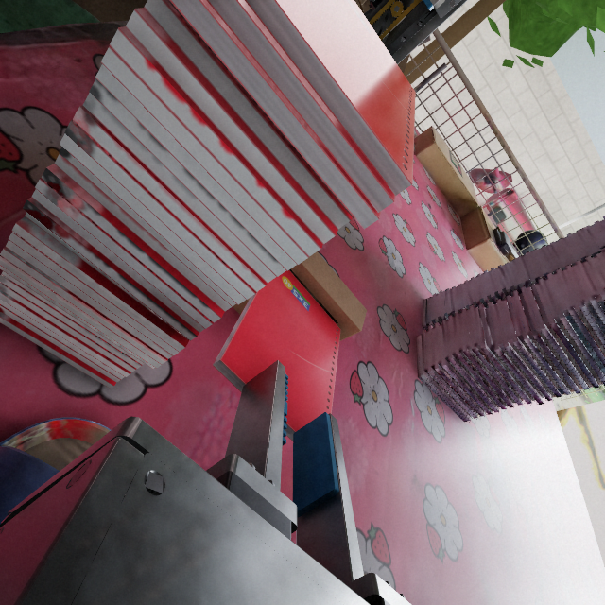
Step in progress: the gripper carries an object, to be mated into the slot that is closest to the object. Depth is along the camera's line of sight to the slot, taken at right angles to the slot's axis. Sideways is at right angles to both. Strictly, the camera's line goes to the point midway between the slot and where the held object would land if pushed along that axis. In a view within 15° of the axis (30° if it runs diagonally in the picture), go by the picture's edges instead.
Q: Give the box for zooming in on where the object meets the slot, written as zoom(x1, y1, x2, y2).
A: zoom(220, 190, 460, 430)
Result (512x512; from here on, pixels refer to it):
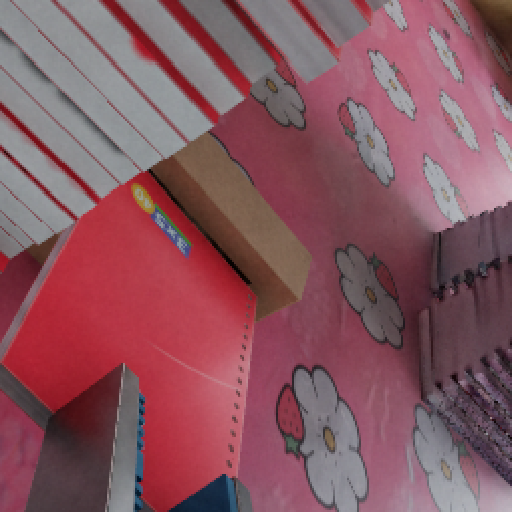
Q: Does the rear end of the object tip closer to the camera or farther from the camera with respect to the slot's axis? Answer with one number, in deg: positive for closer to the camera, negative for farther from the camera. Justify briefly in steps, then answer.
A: If it were straight, the object would be seen about 38° from end-on
It's seen about 29° from end-on
Its rear end leans 38 - 29 = 9° closer to the camera, so its leading end points farther from the camera
Answer: 9
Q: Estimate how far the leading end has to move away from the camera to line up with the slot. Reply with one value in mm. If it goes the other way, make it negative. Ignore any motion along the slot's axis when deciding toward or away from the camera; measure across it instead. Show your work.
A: Leading end at (185, 225), slot at (172, 209)
Gap along the axis ≈ 3.2 mm
Pushed straight in, it lands at (187, 221)
Its miss has a component of 2.8 px farther from the camera
Scale that way ≈ 2.14 px/mm
Offset = 2.8 / 2.14 = 1.3 mm
Answer: -1.3
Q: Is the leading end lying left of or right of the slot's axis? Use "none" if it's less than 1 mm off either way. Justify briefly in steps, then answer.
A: Leading end at (185, 225), slot at (172, 209)
Gap along the axis ≈ 3.2 mm
Pushed straight in, it lands at (187, 221)
Its miss has a component of 18.7 px right
Scale that way ≈ 2.68 px/mm
Offset = 18.7 / 2.68 = 7.0 mm
Answer: Right
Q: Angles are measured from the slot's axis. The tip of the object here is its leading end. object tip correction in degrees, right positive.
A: 5
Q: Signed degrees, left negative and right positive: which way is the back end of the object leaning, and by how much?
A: +5°
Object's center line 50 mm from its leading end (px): (164, 299)
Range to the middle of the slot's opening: 30.4 cm
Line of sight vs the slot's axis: 37 degrees
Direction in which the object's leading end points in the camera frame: [0.15, -0.48, 0.86]
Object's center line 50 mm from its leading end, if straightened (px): (143, 309)
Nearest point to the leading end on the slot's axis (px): (170, 214)
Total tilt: 10 degrees
